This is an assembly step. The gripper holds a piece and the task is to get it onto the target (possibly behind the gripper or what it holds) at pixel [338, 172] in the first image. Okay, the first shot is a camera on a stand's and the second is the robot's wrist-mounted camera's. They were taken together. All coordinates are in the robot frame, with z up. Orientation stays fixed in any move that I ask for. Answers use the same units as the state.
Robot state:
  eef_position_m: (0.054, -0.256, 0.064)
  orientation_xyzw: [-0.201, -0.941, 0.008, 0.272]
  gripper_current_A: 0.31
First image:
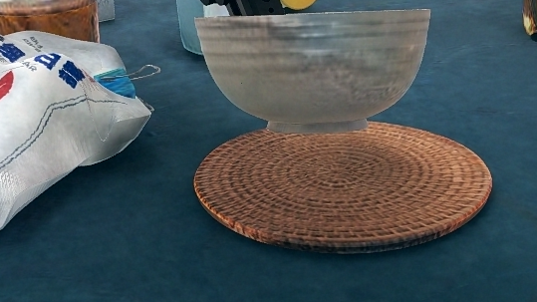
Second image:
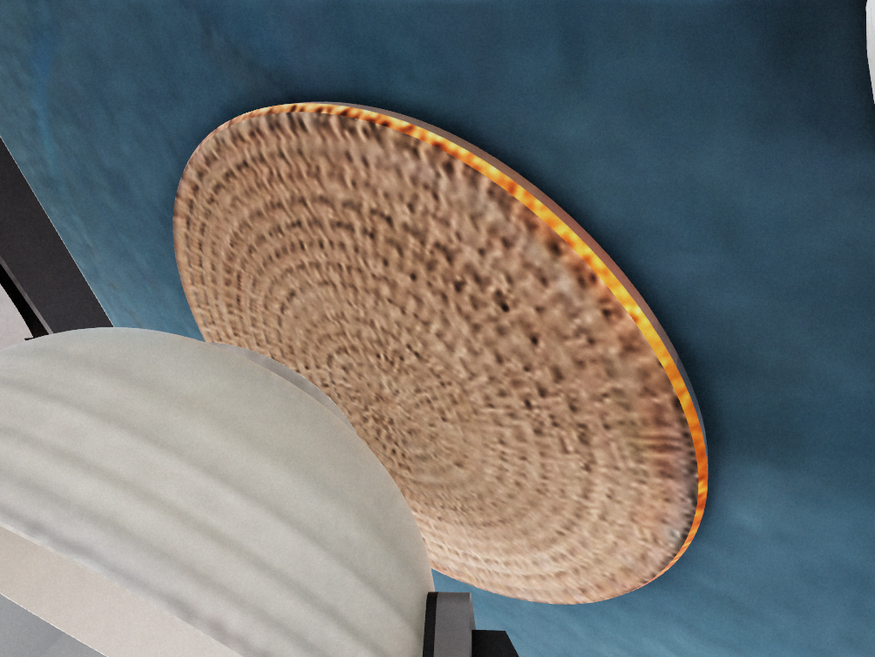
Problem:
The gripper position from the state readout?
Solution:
(0.054, -0.256, 0.064)
